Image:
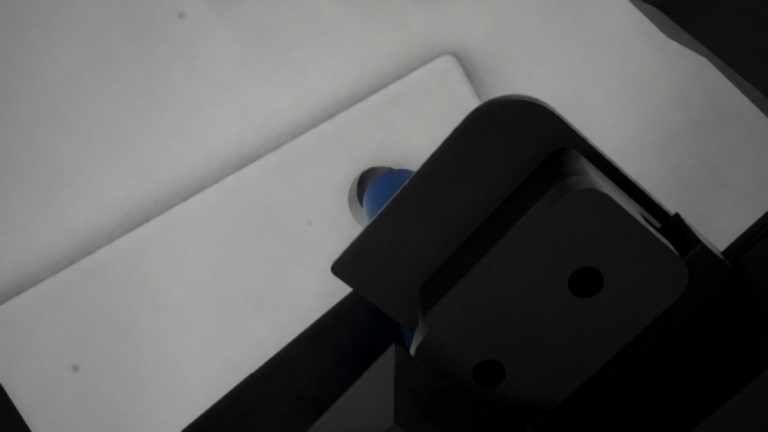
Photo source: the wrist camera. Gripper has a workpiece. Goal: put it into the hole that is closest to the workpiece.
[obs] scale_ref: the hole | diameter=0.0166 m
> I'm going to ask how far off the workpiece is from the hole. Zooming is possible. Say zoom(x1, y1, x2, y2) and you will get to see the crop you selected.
zoom(290, 90, 470, 270)
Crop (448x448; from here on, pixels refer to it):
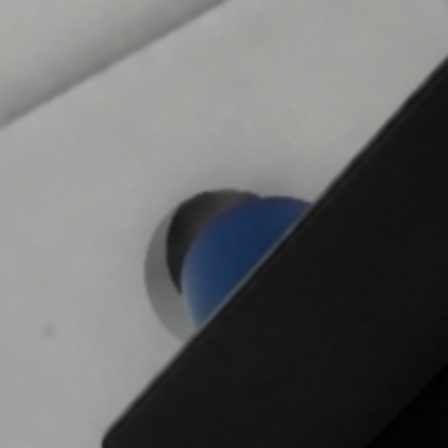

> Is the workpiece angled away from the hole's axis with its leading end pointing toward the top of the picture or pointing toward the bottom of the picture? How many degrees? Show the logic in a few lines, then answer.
Leading end at (266, 270)
10 mm back along its center line: (289, 327)
If it were straight, that would be at (255, 290)
The difference has a component of 37.8 px toward the bottom of the picture
At about 11.16 px/mm, that's 37.8 / 11.16 = 3.4 mm
Its tail end leans asin(3.4 / 10) = 20° that way, so its leading end points toward the top of the picture
Answer: up, 20 deg

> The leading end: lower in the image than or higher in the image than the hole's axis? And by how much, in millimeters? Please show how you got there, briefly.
Leading end at (266, 270), hole at (229, 274)
Gap along the axis ≈ 12.6 mm
Pushed straight in, it lands at (277, 248)
Its miss has a component of 26.4 px toward the top of the picture
Scale that way ≈ 9.96 px/mm
Offset = 26.4 / 9.96 = 2.7 mm
Answer: higher, 2.7 mm

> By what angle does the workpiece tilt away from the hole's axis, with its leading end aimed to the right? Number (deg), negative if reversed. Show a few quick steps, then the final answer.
Leading end at (266, 270)
10 mm back along its center line: (289, 327)
If it were straight, that would be at (255, 290)
The difference has a component of 32.6 px to the right
At about 11.34 px/mm, that's 32.6 / 11.34 = 2.9 mm
Its tail end leans asin(2.9 / 10) = 17° that way, so its leading end points to the left
Answer: -17

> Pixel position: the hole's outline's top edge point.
(229, 189)

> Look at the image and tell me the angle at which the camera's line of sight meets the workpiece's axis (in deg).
32 deg

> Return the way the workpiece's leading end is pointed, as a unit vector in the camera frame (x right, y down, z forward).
[-0.19, -0.51, 0.84]
